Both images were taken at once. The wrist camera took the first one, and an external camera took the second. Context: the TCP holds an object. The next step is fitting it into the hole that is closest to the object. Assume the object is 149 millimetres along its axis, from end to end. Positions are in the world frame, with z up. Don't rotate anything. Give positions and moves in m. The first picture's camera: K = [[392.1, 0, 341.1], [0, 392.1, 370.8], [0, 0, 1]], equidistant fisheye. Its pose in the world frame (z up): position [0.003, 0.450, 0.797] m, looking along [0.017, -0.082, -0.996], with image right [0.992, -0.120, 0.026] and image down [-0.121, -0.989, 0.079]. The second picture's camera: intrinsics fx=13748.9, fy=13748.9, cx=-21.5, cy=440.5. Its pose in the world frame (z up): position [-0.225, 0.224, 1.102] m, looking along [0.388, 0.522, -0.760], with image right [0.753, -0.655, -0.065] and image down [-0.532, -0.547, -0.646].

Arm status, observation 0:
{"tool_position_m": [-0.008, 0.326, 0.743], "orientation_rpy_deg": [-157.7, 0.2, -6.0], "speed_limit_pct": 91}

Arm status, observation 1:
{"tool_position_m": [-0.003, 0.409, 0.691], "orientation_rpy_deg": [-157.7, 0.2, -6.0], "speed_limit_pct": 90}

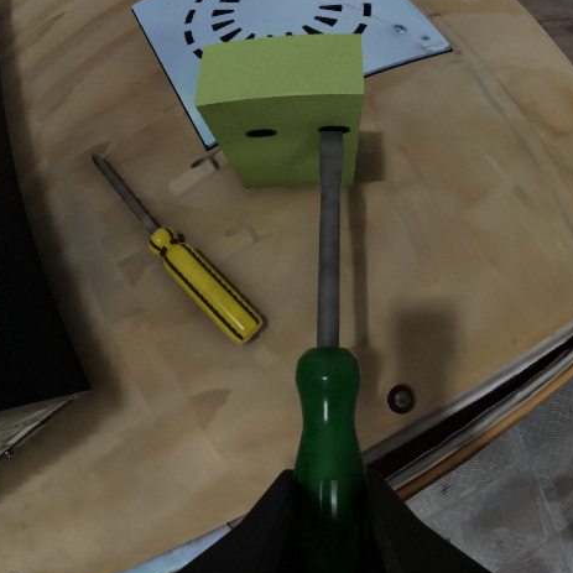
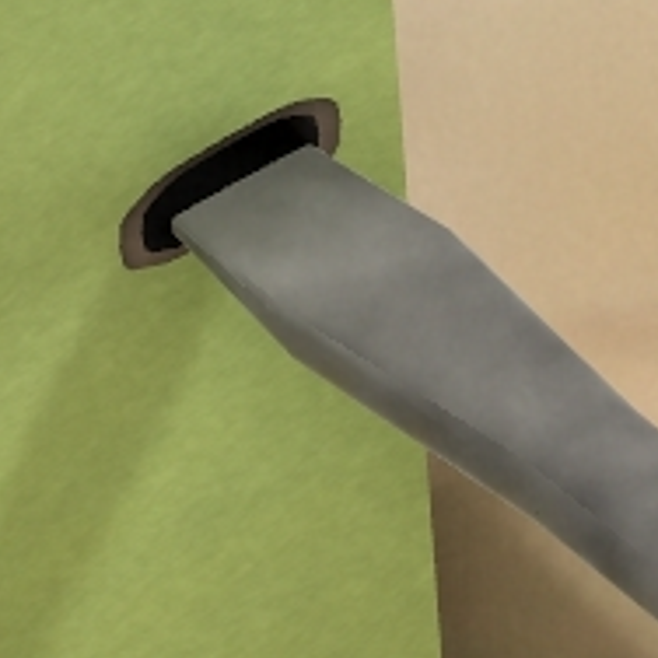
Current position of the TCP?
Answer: [-0.003, 0.409, 0.691]
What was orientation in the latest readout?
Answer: [-157.7, 0.2, -6.0]
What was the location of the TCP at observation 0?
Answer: [-0.008, 0.326, 0.743]
